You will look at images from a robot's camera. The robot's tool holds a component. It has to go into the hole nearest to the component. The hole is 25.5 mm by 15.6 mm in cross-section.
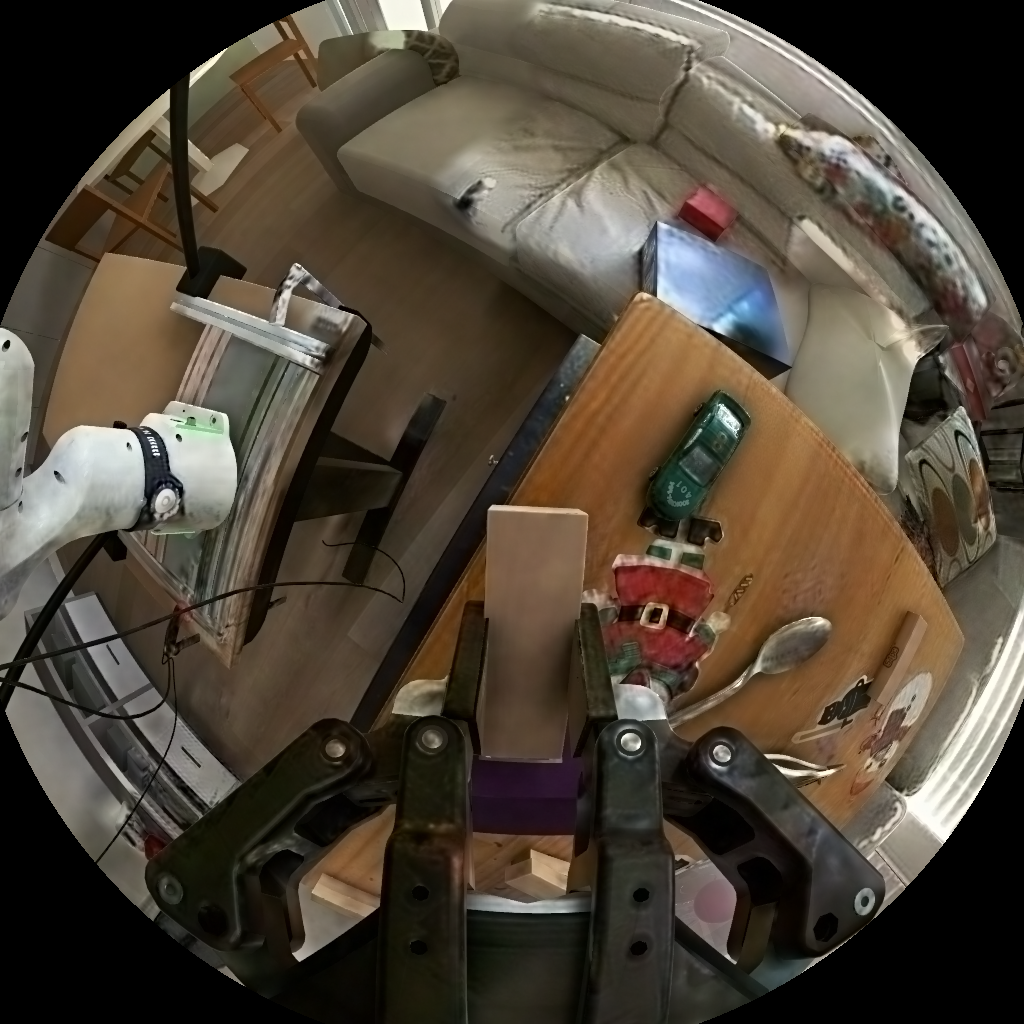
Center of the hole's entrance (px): (521, 743)
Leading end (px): (521, 743)
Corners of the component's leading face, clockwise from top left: (484, 728), (557, 730), (561, 759), (480, 756)
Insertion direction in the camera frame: [-0.03, 0.96, 0.28]
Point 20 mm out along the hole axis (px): (523, 708)
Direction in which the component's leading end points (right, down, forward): [-0.05, 0.99, 0.10]
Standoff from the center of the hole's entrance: 18.0 mm
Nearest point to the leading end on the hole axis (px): (523, 712)
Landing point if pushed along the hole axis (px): (518, 773)

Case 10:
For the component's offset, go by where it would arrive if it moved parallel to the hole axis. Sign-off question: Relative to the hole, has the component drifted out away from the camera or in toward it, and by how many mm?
In toward the camera, 14.6 mm

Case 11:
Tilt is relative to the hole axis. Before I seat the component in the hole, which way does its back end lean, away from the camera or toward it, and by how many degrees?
Away from the camera, by 11 degrees.

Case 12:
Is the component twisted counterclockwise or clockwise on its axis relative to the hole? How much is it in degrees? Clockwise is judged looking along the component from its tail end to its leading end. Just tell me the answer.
1° counterclockwise

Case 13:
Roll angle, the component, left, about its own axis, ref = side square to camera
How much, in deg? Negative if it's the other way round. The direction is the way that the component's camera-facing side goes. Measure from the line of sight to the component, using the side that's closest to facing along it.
-3
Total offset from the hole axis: 14.6 mm
